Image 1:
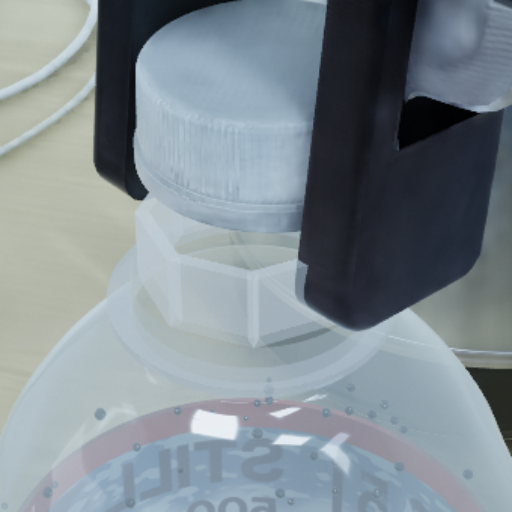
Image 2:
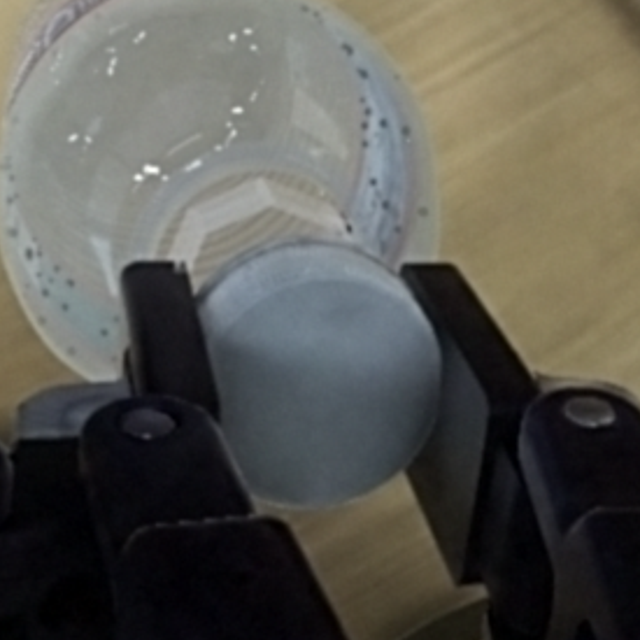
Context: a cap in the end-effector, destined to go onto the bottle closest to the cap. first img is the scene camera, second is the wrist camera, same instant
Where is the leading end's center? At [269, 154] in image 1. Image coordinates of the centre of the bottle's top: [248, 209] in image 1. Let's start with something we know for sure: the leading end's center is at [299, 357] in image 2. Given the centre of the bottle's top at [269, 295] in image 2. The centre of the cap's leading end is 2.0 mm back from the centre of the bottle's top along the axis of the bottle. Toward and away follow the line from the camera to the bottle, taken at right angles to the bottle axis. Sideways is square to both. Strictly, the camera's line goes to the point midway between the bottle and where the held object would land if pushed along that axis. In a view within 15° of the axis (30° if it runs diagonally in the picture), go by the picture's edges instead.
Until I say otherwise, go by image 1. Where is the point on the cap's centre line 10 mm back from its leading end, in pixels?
[268, 73]
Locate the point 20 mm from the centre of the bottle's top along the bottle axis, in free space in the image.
[246, 37]
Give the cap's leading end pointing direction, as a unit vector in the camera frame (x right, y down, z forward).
[0.07, 0.86, 0.51]
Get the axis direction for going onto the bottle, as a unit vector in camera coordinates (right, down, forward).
[0.06, 0.86, 0.51]
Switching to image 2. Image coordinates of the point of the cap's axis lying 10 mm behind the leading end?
[316, 387]
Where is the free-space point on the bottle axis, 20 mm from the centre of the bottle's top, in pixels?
[301, 353]
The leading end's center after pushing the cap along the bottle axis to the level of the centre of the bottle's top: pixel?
[296, 351]
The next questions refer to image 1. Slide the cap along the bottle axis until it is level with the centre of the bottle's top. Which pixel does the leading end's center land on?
[269, 170]
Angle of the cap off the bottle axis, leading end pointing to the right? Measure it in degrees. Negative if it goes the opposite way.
0
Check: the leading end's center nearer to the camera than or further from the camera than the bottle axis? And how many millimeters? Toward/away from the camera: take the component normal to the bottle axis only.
further, 7.3 mm
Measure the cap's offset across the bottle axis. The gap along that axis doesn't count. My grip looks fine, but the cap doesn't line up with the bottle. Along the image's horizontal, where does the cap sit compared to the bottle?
To the right of it.
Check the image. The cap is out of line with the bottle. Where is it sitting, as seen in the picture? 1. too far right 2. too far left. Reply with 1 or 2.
1
